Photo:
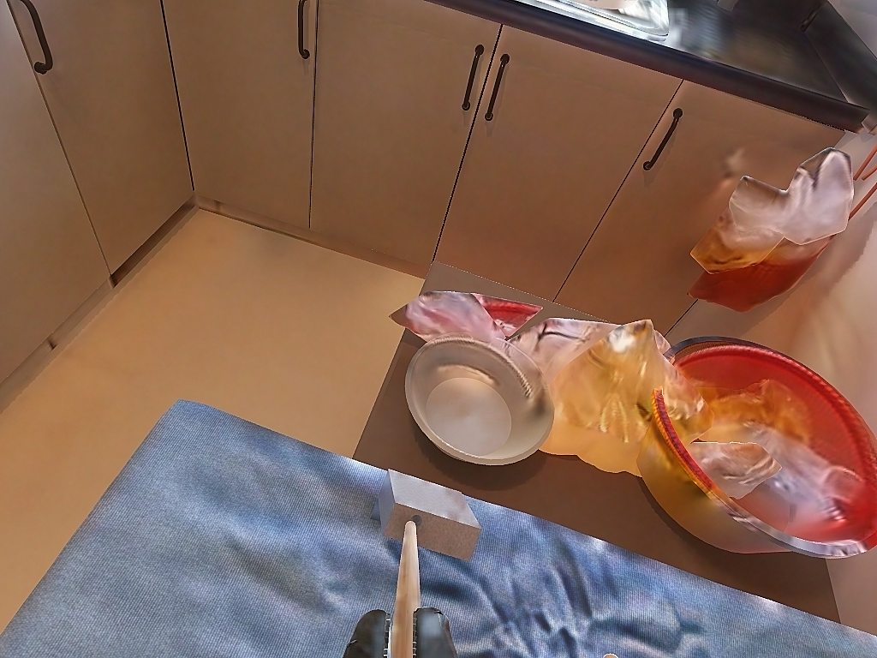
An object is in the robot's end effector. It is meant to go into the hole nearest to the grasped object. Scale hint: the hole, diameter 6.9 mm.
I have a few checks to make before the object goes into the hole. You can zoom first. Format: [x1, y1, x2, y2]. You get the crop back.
[360, 480, 460, 580]
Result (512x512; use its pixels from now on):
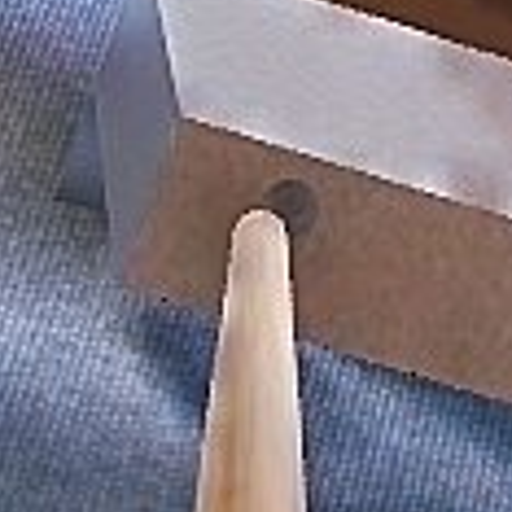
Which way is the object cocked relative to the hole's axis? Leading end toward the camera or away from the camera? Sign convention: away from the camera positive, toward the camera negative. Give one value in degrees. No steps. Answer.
+16
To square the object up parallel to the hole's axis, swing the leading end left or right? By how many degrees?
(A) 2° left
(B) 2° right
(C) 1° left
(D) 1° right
A
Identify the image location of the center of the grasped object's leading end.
(259, 236)
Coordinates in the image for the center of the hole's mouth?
(289, 210)
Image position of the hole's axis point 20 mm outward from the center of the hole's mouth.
(311, 288)
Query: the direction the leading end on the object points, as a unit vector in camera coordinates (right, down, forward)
[-0.05, 0.22, 0.98]
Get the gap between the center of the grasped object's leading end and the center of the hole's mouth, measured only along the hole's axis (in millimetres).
7.0 mm
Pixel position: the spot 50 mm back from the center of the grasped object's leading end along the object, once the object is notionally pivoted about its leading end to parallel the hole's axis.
(317, 467)
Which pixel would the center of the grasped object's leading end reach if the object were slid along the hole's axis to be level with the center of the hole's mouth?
(253, 209)
